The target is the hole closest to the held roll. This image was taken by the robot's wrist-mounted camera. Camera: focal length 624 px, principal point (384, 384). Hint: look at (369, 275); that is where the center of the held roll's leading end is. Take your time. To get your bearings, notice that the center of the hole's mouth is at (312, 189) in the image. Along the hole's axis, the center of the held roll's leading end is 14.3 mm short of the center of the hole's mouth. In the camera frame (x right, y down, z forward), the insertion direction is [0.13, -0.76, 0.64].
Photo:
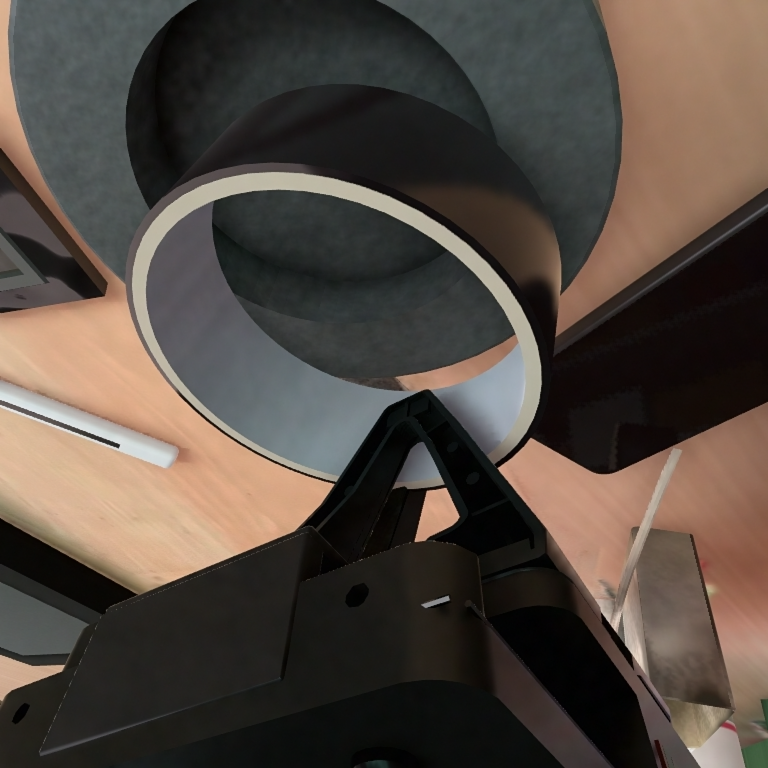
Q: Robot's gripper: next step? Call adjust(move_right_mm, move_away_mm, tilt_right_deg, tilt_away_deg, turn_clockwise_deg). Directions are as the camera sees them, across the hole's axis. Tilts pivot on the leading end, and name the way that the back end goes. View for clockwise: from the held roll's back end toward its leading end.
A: adjust(-17.6, -7.4, 8, 1, 0)
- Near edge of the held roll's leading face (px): (429, 101)
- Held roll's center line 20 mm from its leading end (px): (343, 333)
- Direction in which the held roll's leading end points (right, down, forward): [0.25, -0.71, 0.65]
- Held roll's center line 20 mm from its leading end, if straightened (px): (355, 338)
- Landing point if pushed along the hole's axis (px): (377, 237)
